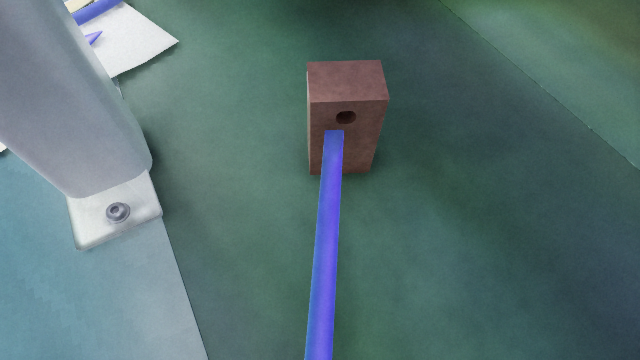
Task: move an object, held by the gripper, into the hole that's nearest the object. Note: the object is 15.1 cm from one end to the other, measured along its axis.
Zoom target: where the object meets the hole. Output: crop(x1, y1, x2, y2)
crop(290, 100, 390, 200)
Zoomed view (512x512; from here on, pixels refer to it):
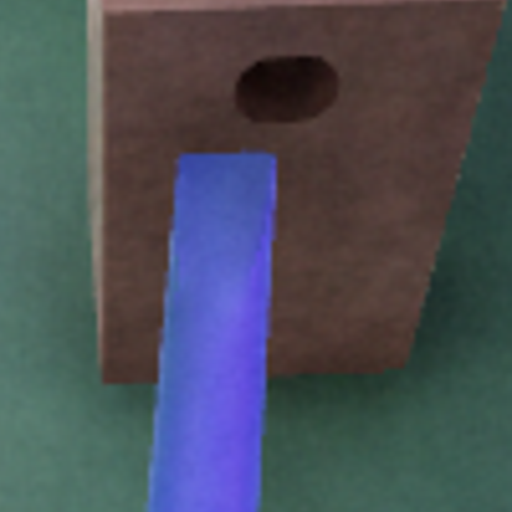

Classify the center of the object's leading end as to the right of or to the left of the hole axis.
Left

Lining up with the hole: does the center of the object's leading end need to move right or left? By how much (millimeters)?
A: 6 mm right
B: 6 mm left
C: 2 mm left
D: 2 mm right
A

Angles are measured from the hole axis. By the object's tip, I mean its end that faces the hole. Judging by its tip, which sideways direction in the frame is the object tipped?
Right

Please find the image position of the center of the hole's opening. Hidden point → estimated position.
[286, 90]

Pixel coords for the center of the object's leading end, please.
[227, 155]

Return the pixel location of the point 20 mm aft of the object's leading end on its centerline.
[213, 350]

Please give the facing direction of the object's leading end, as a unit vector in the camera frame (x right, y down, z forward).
[0.08, -0.85, 0.52]

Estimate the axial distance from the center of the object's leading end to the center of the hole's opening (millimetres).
7

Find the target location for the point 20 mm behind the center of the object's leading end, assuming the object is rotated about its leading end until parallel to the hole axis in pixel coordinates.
[251, 351]

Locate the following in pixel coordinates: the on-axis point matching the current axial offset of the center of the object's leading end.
[295, 153]

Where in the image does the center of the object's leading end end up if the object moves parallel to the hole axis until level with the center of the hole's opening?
[219, 92]

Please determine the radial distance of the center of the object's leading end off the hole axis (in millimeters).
6
